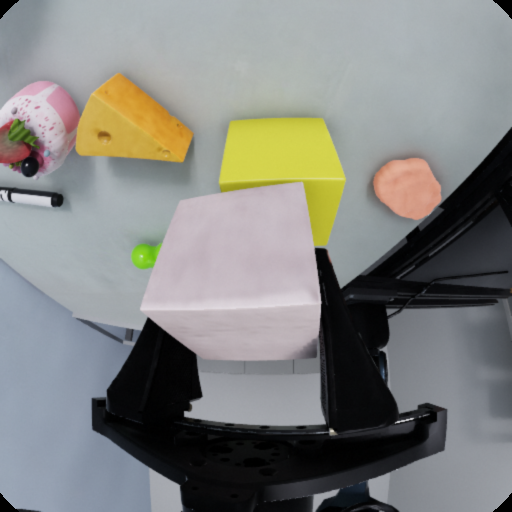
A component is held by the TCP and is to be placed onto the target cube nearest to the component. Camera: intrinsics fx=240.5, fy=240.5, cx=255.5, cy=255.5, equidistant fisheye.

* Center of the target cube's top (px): (282, 219)
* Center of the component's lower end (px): (251, 234)
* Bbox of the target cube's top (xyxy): [217, 179, 347, 249]
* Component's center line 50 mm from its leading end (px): (244, 320)
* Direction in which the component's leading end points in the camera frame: [0.04, -0.77, 0.63]
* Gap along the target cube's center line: 7.7 mm
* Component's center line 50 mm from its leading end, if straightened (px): (248, 327)
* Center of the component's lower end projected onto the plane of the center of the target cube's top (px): (251, 222)
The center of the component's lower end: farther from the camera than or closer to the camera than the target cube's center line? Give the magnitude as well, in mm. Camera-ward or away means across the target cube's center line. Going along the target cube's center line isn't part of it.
Farther, 2.7 mm
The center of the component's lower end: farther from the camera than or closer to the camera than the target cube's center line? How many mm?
Farther, 2.7 mm
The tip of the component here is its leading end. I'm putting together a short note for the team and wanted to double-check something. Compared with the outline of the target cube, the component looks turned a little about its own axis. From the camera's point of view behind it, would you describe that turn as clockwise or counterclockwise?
Counterclockwise
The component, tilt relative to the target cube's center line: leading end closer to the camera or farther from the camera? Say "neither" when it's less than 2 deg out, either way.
Farther
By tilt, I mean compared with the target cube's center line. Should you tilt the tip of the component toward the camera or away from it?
toward
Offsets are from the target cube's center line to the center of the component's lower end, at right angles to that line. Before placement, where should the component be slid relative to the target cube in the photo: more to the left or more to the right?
It should be slid more to the right.
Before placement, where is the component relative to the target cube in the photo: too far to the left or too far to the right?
It's too far to the left.
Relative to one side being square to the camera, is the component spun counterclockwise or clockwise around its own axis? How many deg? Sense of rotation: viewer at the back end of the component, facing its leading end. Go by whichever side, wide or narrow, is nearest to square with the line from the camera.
Counterclockwise, 16 deg
